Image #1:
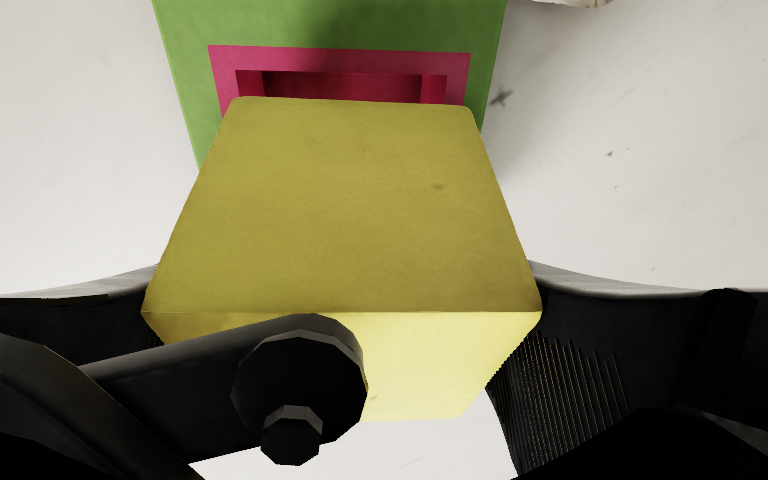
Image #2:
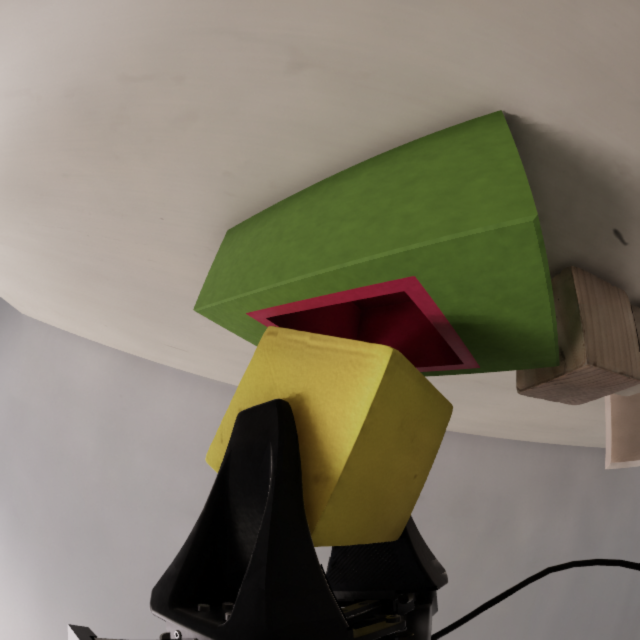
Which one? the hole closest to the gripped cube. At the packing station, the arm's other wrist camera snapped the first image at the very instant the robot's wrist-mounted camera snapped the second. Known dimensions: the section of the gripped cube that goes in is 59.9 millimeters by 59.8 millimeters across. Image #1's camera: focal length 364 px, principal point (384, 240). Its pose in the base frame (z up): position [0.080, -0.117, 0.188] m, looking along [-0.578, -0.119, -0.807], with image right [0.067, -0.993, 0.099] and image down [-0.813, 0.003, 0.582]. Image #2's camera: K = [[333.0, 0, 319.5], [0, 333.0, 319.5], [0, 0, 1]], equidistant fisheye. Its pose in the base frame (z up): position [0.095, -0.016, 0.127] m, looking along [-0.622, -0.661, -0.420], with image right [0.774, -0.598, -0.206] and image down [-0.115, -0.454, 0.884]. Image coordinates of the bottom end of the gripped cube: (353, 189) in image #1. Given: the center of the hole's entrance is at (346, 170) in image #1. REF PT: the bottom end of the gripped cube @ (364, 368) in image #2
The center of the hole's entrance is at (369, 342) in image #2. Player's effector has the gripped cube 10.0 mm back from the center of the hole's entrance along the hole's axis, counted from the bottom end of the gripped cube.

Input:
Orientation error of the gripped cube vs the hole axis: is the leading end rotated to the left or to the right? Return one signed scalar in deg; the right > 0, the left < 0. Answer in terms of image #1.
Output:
3
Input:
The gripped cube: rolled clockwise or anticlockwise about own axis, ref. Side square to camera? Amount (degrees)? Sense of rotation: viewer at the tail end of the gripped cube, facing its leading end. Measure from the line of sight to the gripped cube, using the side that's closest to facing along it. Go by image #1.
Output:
0°
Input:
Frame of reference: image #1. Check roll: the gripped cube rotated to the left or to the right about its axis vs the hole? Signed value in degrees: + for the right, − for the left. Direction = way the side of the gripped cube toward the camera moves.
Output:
1
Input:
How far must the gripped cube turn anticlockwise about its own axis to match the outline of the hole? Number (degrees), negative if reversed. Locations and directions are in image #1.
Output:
1
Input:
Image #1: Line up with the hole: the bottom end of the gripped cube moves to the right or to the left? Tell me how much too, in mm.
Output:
Left, 2.0 mm
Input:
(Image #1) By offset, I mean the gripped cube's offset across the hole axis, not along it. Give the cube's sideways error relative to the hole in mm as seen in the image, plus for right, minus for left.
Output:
+2.0 mm
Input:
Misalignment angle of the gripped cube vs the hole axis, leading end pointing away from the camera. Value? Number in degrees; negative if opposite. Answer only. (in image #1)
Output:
-14
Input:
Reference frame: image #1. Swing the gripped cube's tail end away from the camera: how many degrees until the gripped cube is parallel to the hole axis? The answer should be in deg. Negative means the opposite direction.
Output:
-14
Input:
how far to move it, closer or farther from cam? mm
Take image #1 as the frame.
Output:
closer, 1.9 mm
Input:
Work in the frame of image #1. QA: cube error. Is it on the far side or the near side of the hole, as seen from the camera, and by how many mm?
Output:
Far side, 1.9 mm
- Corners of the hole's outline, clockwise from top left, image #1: (233, 69), (447, 74), (425, 241), (266, 246)
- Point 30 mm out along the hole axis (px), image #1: (347, 218)
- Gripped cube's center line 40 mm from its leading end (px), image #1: (351, 299)
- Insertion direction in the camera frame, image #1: [-0.10, -0.58, 0.81]
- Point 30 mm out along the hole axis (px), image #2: (356, 416)
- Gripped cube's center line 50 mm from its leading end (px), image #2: (313, 484)
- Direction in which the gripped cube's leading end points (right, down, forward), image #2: [0.40, -0.87, 0.28]
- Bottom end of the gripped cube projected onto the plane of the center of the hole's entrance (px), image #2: (368, 345)
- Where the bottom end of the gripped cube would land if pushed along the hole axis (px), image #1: (352, 175)
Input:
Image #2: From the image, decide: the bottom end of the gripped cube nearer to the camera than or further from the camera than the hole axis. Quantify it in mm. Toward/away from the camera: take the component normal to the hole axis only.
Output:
Further, 2.7 mm
